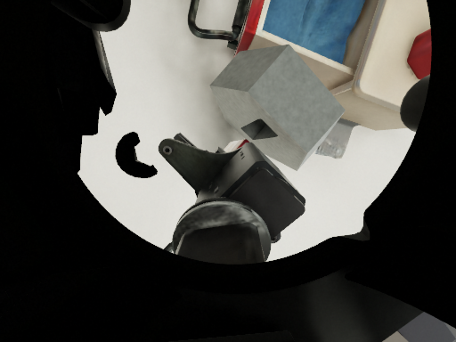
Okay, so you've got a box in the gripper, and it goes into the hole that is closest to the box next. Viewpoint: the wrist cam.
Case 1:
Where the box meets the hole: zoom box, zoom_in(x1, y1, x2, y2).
zoom_in(190, 80, 290, 180)
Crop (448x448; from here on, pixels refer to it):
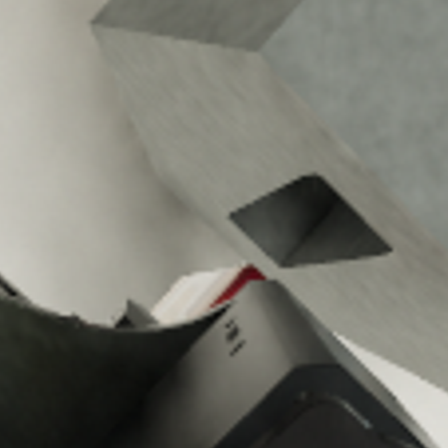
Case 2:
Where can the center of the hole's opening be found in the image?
(294, 230)
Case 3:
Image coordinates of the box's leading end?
(236, 292)
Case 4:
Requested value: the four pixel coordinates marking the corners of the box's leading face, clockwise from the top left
(184, 273), (251, 259), (311, 318), (226, 313)
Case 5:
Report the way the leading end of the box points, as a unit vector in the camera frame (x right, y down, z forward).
[0.67, -0.75, 0.01]
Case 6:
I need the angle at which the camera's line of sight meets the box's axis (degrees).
80 degrees
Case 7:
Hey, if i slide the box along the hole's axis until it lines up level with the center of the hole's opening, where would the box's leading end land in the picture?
(288, 232)
